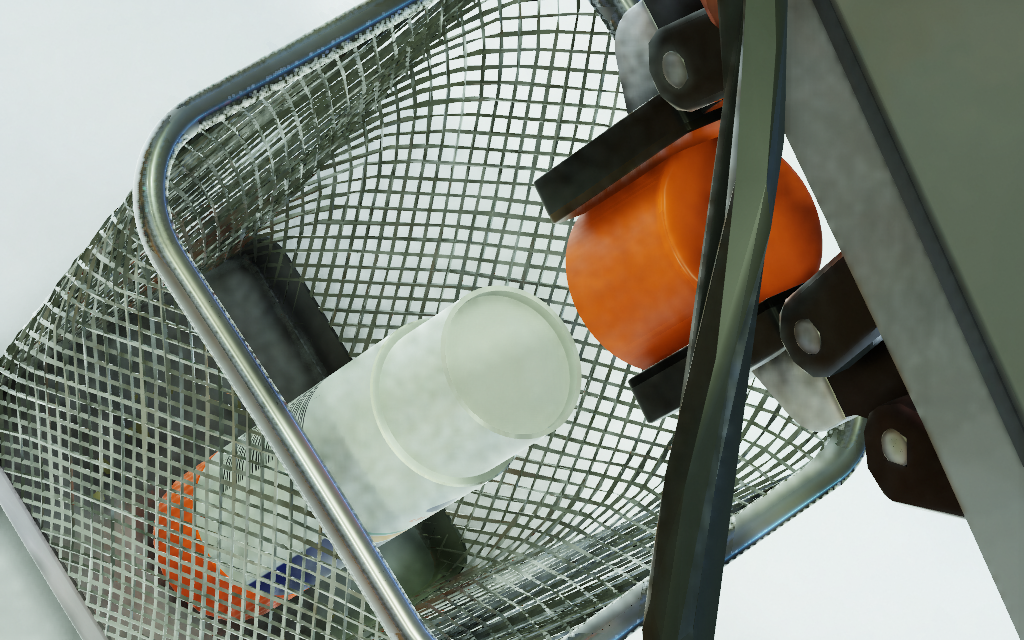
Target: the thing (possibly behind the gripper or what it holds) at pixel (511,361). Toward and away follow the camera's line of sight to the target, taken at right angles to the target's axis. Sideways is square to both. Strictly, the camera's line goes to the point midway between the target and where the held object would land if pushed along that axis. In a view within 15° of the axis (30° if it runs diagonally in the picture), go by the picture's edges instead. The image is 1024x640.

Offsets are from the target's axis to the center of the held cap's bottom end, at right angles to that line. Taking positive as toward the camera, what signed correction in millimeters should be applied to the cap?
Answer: +5.0 mm

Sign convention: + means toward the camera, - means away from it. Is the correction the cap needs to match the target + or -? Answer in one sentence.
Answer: The correction is +.

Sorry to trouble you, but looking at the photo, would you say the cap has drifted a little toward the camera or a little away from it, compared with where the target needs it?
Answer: away
